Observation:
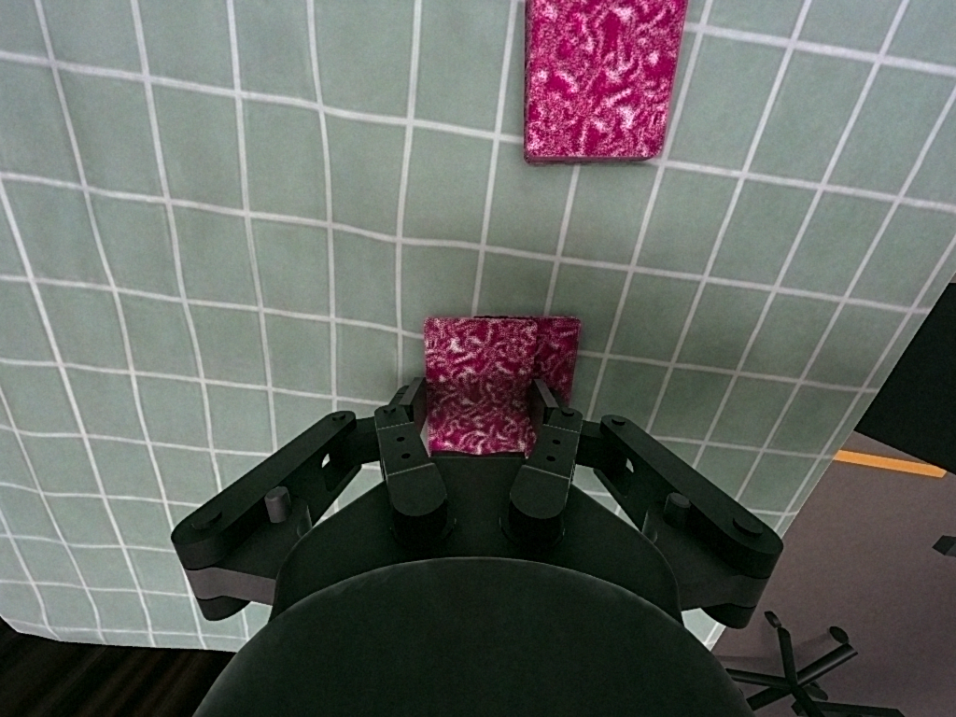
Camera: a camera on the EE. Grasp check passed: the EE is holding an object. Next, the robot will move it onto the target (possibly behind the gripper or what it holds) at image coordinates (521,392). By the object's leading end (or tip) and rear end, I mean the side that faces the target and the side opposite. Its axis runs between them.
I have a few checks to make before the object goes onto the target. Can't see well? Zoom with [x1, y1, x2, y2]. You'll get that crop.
[360, 220, 740, 600]
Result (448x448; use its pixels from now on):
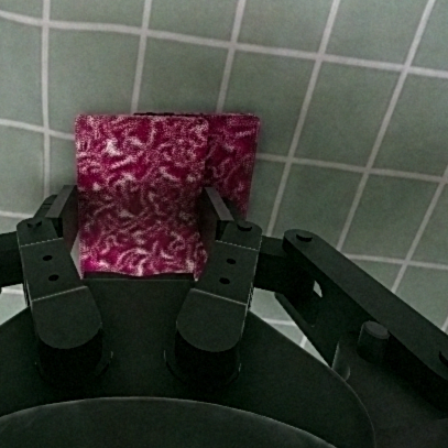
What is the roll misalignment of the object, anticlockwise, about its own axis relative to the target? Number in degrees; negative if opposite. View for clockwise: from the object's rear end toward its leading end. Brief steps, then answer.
Across its leading end, its midline runs from [78, 205] to [199, 207]
Matched to the target, that would run from [78, 205] to [199, 207]
So it's rolled about 0°
Final answer: 0
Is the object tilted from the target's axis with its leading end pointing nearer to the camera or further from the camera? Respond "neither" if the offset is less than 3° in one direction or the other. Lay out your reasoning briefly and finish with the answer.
Leading end at [138, 206]
10 mm back along its center line: [138, 215]
If it were straight, that would be at [138, 215]
The difference has a component of 0.3 px nearer to the camera
At about 1.99 px/mm, that's 0.3 / 1.99 = 0.2 mm
Its rear end leans asin(0.2 / 10) = 1° that way, so its leading end points further from the camera
Final answer: neither
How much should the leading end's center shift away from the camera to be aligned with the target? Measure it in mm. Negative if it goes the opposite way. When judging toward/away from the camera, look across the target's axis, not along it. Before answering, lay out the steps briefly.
Leading end at [138, 206], target at [189, 203]
Gap along the axis ≈ 3.6 mm
Pushed straight on, it lands at [138, 203]
Its miss has a component of 8.4 px nearer to the camera
Scale that way ≈ 1.85 px/mm
Offset = 8.4 / 1.85 = 4.5 mm
Final answer: 4.5
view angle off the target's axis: 26°
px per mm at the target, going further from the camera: 1.8
